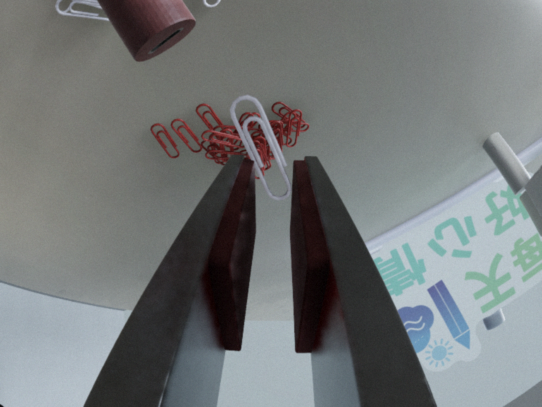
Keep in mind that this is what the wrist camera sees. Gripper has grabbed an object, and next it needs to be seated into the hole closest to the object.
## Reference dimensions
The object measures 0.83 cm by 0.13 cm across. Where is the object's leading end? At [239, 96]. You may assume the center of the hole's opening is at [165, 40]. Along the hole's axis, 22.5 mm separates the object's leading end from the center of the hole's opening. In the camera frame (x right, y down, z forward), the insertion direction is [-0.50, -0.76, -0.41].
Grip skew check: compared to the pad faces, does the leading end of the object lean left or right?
Left
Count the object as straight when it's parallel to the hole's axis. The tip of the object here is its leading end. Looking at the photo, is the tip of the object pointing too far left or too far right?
It's pointing too far right.
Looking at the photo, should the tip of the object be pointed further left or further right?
It should be pointed further left.
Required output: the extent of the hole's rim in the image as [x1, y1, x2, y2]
[151, 29, 180, 51]
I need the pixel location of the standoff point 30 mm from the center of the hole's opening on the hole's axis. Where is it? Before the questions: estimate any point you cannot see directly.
[228, 137]
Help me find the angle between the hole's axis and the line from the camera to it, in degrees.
73
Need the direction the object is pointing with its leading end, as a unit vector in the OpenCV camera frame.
[-0.39, -0.82, -0.42]
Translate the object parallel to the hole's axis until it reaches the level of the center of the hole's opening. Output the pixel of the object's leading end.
[191, 22]
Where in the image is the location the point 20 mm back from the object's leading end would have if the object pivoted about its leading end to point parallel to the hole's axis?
[279, 162]
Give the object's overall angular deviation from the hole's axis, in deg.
7
